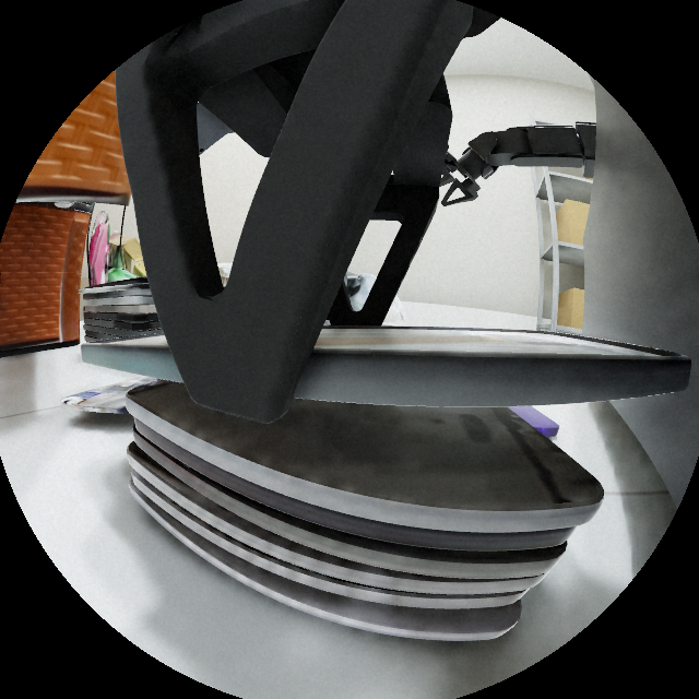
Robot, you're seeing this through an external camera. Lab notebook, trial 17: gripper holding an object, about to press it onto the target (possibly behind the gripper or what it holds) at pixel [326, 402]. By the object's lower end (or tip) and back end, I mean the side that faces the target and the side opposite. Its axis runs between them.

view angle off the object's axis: 82 degrees
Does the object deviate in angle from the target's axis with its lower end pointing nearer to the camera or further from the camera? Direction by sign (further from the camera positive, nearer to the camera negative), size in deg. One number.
-1
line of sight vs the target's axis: 69 degrees
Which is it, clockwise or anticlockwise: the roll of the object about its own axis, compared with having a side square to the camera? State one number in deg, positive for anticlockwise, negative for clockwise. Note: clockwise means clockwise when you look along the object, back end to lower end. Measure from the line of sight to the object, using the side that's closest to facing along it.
-16
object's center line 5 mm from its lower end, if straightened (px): (337, 334)
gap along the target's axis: 15.6 mm
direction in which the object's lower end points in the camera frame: [0.01, 0.99, 0.13]
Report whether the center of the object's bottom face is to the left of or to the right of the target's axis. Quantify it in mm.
1.9 mm right
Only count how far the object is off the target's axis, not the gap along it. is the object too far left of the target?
no
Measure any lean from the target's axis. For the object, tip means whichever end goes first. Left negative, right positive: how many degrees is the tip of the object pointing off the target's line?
5°
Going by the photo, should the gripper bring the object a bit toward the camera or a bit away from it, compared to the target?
A bit away from the camera, 3.8 mm.
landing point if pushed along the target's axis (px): (332, 407)
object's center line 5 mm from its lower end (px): (336, 334)
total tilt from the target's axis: 5 degrees
